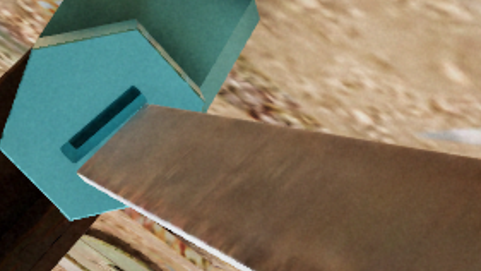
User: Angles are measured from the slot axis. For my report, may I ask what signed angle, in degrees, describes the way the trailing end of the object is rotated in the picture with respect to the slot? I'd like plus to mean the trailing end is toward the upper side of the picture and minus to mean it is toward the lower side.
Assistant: +6°
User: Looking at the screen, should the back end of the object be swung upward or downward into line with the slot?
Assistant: downward
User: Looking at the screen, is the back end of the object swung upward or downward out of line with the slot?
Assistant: upward
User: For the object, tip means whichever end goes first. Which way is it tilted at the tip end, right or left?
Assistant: left
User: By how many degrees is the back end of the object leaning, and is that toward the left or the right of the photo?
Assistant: 10°, toward the right.
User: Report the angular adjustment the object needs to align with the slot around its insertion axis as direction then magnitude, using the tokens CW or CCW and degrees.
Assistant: CW 2
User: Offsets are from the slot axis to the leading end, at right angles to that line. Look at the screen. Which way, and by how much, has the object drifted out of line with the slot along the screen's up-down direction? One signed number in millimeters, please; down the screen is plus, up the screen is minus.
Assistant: -1.3 mm
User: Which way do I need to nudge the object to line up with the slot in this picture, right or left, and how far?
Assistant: Left, 2.5 mm
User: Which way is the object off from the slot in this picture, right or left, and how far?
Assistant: Right, 2.5 mm
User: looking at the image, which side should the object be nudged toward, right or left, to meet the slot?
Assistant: left
